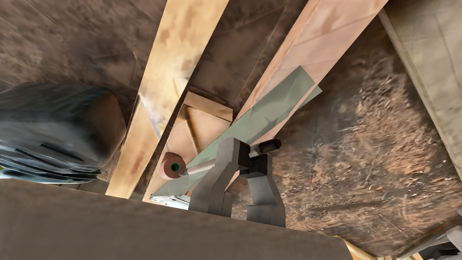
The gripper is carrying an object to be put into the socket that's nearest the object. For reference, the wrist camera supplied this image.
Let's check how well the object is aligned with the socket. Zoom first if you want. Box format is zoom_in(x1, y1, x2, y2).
zoom_in(130, 130, 230, 230)
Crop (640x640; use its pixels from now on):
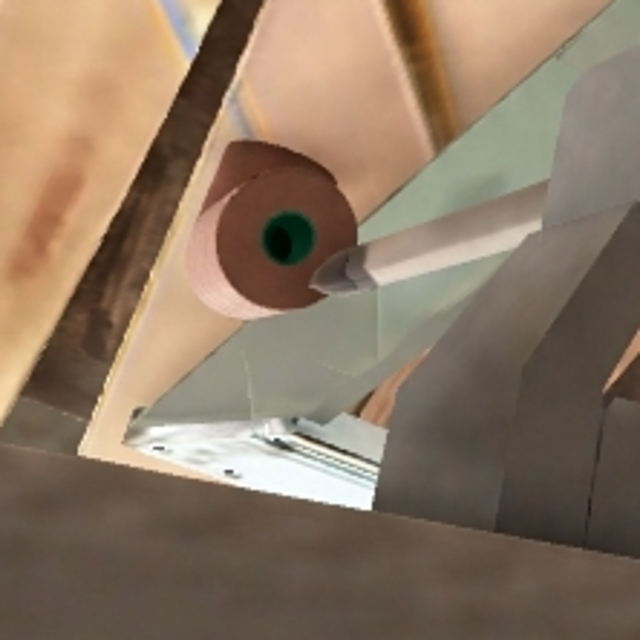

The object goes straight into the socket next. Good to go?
Not yet. Tilt the object's tail end 8 degrees left and 3 degrees down in the image, pivoting on its leading end. Move the object 4 mm left and 8 mm up in the image. Then guide it straight in.

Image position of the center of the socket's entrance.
(288, 237)

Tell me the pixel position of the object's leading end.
(308, 284)

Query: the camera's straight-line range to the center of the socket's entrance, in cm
22.4 cm

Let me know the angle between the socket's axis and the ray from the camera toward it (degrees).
14

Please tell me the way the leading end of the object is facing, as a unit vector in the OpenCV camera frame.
[-0.62, 0.31, 0.72]

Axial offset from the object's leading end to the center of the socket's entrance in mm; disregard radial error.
Can't tell exactly from nearly end-on: roughly 0 to 19 mm. A look from the side would settle it.

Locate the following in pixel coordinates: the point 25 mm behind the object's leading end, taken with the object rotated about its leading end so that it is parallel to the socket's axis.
(346, 274)

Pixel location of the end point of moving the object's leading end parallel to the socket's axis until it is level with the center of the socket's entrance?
(306, 285)
